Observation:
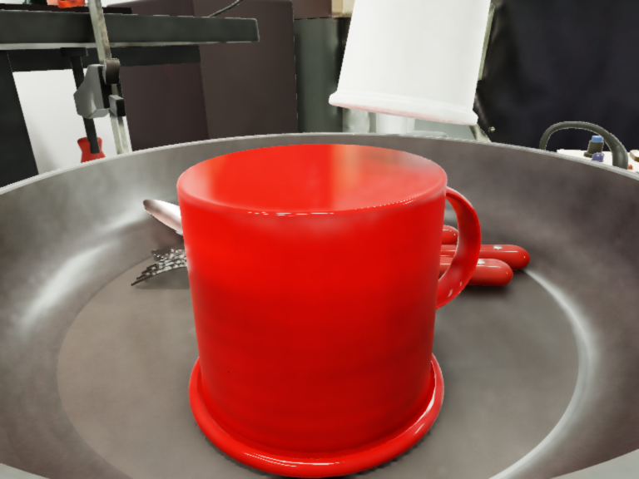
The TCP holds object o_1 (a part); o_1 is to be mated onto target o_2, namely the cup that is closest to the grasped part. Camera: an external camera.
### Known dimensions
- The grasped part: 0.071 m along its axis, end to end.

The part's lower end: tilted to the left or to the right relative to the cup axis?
Left

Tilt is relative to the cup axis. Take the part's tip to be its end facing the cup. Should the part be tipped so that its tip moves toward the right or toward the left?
Its tip should move toward the right.

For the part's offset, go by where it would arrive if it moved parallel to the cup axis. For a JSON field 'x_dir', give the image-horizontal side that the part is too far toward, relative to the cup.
right

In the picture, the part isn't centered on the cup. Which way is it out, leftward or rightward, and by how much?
Rightward, 27.5 mm

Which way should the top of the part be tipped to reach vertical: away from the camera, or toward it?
toward

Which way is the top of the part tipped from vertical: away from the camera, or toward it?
away

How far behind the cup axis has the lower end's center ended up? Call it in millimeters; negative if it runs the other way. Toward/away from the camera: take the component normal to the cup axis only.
+13.1

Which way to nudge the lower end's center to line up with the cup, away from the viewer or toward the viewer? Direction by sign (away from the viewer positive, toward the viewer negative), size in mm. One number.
-13.1
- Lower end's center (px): [400, 114]
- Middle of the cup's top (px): [312, 169]
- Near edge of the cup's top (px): [296, 213]
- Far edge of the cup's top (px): [321, 143]
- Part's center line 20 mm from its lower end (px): [413, 48]
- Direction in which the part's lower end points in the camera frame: [-0.14, 0.96, 0.25]

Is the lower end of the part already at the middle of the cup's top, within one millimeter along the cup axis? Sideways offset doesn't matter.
No
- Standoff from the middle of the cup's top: 14.4 mm
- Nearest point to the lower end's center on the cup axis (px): [310, 121]
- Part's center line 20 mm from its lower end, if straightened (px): [404, 46]
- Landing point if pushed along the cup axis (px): [398, 159]
